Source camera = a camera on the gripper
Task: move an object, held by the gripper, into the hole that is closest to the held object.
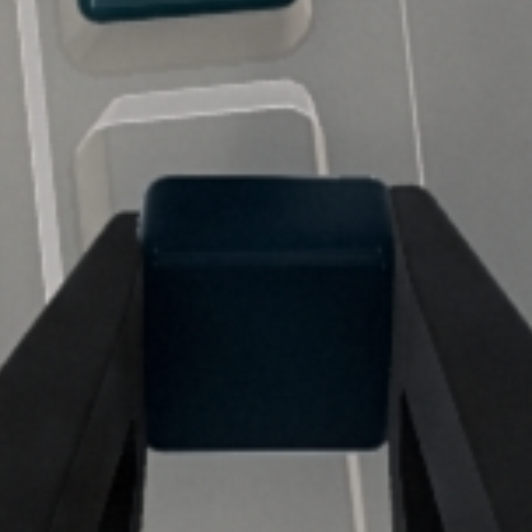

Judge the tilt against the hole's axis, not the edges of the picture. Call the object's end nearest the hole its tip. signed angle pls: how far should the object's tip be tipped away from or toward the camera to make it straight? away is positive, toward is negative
+17.7°
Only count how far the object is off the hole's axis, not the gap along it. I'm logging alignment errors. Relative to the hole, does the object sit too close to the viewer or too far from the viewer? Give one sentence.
It sits too close to the viewer.
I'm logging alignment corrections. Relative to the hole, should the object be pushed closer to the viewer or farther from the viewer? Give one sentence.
It should be pushed farther from the viewer.
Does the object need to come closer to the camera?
No.
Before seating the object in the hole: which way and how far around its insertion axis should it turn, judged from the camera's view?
counterclockwise 6.8°
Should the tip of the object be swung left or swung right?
It should be swung right.
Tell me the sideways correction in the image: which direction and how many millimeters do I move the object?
Left, 5.1 mm
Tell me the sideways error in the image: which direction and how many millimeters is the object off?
Right, 5.1 mm
